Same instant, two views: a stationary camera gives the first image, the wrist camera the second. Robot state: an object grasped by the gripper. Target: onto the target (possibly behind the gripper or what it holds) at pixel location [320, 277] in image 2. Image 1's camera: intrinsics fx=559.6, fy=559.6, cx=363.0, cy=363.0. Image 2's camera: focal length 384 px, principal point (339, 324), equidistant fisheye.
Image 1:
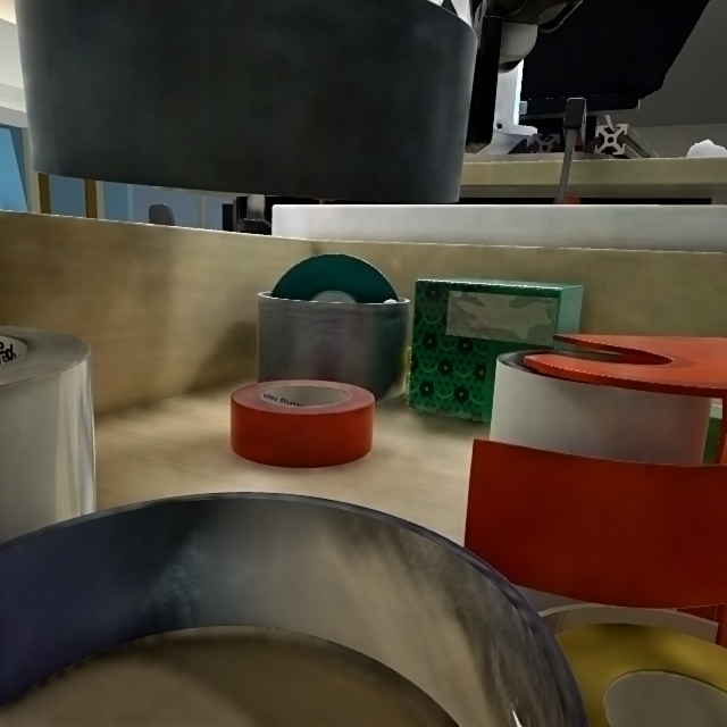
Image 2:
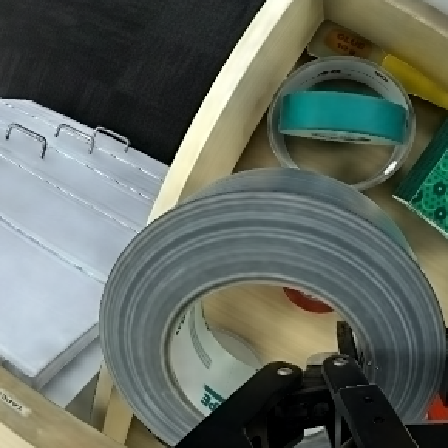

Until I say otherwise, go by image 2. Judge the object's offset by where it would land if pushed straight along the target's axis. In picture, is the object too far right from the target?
No
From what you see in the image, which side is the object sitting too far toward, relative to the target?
The left
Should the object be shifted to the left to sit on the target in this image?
No
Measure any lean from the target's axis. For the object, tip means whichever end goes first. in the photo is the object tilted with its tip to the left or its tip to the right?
left
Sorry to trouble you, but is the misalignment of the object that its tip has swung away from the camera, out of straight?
No
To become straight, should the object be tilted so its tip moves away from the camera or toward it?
It should be tilted so its tip moves away from the camera.
